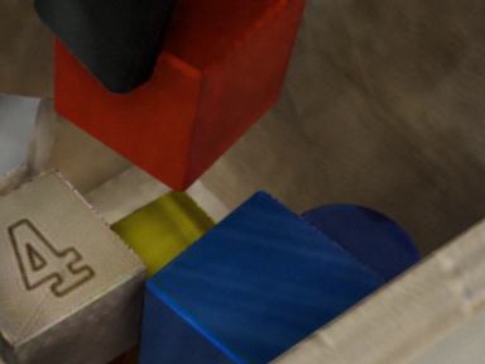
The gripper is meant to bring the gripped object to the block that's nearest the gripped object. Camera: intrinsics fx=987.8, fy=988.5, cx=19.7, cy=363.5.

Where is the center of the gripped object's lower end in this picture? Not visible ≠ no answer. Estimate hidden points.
(166, 105)
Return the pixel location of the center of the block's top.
(168, 253)
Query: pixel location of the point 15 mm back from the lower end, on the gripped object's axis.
(175, 40)
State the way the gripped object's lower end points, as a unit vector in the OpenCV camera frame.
[0.03, 0.47, 0.88]
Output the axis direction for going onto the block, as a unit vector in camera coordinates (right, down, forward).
[0.05, 0.50, 0.87]
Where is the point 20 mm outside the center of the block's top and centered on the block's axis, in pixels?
(176, 192)
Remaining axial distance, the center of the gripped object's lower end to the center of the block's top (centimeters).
4.4 cm
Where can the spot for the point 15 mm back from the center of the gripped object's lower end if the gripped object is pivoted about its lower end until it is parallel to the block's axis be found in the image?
(173, 38)
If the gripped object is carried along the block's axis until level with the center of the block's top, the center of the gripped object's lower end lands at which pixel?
(150, 256)
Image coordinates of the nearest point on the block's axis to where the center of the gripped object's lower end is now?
(188, 102)
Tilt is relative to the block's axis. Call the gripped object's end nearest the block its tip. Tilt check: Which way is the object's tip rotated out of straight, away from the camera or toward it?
The tip is rotated 2° away from the camera.
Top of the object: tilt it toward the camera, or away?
Away
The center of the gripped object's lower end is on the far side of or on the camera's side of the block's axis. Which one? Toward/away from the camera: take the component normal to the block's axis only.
Camera's side
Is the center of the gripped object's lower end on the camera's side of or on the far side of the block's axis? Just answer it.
Camera's side
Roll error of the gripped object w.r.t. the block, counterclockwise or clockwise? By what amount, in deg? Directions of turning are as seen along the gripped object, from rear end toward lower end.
14° counterclockwise
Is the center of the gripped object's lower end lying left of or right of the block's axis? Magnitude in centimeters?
0.4 cm left
